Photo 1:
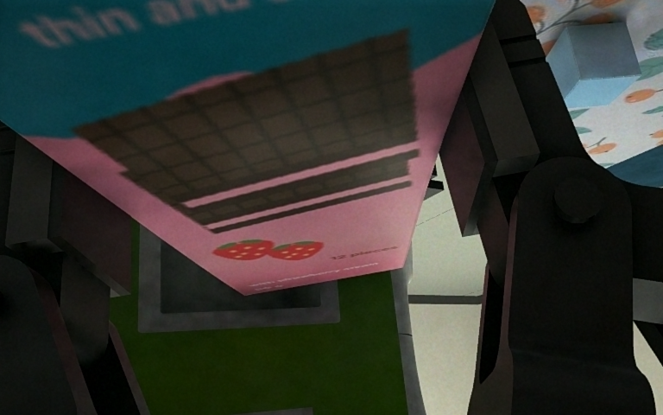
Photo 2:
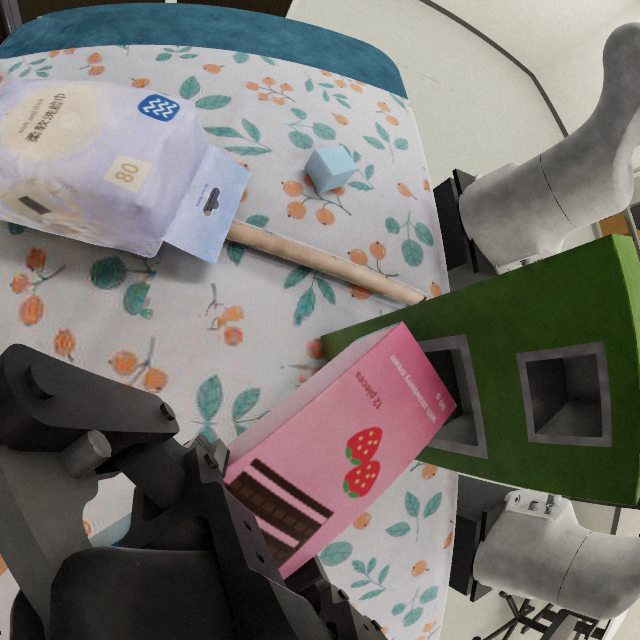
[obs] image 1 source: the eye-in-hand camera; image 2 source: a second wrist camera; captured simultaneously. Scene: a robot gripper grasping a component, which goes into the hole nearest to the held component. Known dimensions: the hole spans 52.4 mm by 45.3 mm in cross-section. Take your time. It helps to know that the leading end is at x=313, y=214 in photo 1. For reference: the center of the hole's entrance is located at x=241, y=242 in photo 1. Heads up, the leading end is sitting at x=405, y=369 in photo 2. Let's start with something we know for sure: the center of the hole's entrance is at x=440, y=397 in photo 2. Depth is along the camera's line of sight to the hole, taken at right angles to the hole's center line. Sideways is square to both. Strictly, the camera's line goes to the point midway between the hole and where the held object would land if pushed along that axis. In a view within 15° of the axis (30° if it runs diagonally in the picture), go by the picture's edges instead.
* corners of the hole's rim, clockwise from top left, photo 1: x=160, y=176, x=311, y=181, x=322, y=307, x=160, y=313
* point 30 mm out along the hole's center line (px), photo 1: x=260, y=213
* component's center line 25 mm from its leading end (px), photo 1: x=306, y=191
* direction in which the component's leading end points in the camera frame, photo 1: [0.05, 0.27, 0.96]
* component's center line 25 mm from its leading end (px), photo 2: x=374, y=400
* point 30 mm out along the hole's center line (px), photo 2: x=397, y=417
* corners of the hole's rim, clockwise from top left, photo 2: x=405, y=354, x=460, y=347, x=478, y=446, x=422, y=436
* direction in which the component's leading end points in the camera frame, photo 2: [0.73, -0.52, 0.44]
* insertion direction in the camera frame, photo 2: [0.90, -0.19, 0.40]
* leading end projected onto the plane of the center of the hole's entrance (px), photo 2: x=426, y=361
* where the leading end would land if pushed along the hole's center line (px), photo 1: x=300, y=229
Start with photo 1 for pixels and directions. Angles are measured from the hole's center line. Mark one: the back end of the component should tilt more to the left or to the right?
right
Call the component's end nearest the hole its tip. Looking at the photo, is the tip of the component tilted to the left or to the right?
To the right.
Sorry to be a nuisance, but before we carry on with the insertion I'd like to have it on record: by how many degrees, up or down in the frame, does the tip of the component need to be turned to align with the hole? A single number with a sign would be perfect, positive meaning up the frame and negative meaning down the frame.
-5°
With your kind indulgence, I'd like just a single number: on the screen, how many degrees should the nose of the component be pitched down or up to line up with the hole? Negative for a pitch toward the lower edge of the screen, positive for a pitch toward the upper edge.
-5°
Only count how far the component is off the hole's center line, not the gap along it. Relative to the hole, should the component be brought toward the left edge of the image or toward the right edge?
It should be brought toward the left edge.
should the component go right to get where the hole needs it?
no
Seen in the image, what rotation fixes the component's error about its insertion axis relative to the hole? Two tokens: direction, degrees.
clockwise 4
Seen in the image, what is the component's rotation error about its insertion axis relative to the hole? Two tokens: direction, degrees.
anticlockwise 4
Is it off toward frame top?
Yes
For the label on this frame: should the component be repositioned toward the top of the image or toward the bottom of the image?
Bottom
